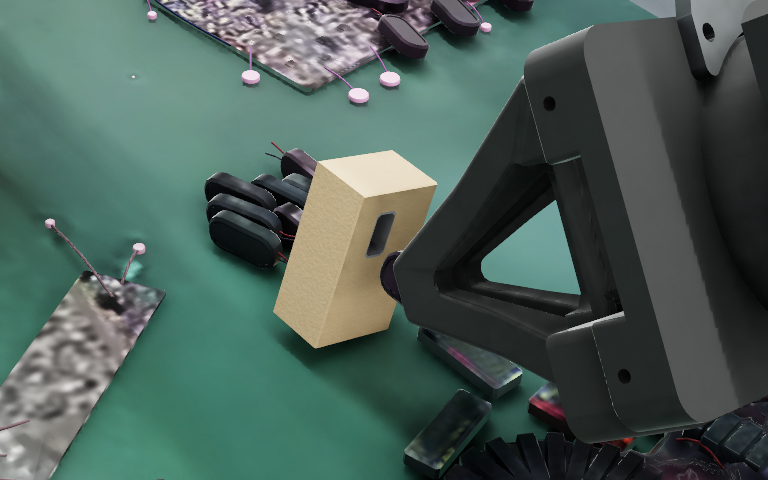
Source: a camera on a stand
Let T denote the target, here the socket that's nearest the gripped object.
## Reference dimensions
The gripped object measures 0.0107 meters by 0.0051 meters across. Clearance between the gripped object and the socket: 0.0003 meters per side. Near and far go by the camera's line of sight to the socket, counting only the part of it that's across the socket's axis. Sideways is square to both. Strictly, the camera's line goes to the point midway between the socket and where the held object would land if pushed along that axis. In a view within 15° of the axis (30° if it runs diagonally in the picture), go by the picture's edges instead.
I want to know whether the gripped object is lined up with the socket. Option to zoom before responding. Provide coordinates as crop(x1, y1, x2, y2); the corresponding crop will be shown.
crop(330, 200, 440, 310)
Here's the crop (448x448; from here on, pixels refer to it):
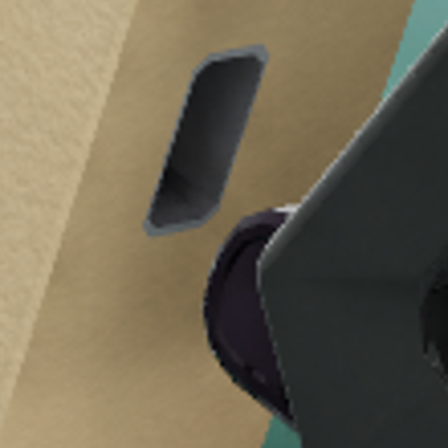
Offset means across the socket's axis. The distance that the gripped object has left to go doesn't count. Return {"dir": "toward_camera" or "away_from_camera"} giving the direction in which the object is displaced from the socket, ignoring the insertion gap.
{"dir": "toward_camera"}
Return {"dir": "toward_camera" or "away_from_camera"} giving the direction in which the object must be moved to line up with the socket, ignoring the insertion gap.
{"dir": "away_from_camera"}
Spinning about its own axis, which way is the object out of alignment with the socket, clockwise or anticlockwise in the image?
It's out clockwise.
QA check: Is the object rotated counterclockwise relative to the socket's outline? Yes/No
No
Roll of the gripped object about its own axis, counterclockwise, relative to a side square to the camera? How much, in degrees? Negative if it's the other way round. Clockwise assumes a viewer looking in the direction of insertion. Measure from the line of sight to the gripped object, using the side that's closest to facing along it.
26
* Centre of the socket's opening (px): (206, 141)
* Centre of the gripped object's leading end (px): (234, 257)
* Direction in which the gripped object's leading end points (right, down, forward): [-0.66, -0.51, 0.55]
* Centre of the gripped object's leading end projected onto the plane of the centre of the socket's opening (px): (136, 179)
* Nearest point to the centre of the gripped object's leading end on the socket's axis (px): (304, 218)
